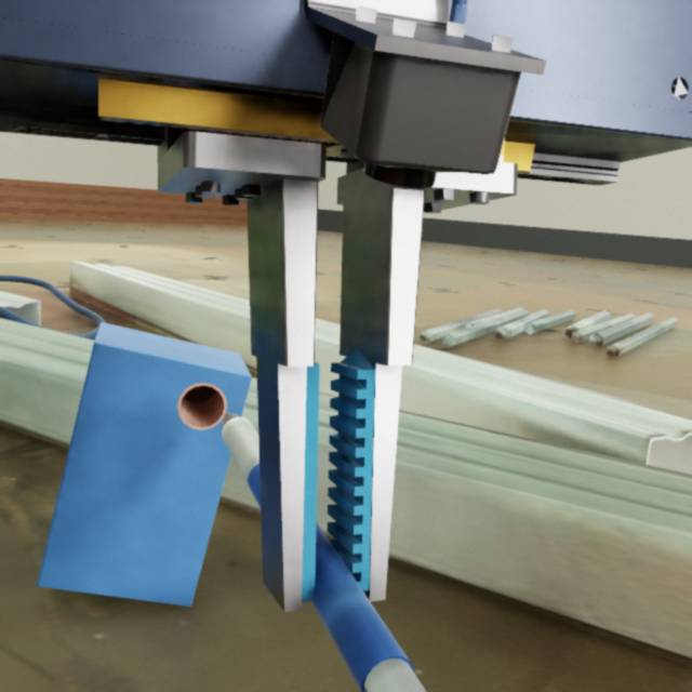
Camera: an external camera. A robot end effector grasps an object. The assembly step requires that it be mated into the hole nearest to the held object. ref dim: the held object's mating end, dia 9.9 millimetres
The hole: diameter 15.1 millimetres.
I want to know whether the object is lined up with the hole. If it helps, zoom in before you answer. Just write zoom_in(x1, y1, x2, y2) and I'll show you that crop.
zoom_in(150, 340, 310, 500)
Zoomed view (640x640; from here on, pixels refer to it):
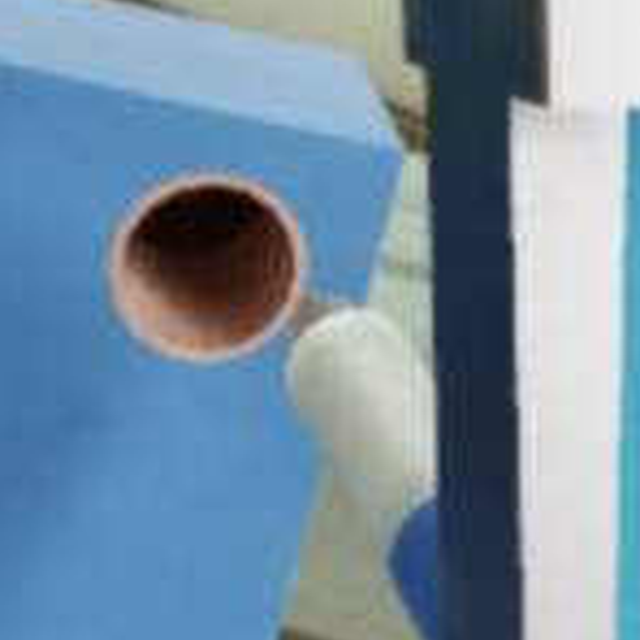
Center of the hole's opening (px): [209, 268]
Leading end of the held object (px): [305, 297]
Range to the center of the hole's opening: 28.1 cm
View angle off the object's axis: 23°
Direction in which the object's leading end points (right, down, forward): [-0.34, -0.26, 0.90]
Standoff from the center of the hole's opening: 20 mm
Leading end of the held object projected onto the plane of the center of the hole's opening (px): [285, 236]
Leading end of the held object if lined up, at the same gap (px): [223, 331]

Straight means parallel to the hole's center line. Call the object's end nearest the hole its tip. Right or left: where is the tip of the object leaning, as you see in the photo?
left

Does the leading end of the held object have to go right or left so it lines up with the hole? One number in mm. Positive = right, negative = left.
-7

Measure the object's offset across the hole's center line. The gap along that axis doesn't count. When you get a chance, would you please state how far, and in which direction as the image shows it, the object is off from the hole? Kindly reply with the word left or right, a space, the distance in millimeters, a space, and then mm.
right 7 mm

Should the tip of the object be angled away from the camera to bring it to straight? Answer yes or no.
yes

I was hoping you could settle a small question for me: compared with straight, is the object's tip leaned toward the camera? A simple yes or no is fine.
Yes
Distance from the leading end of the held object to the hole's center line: 7 mm
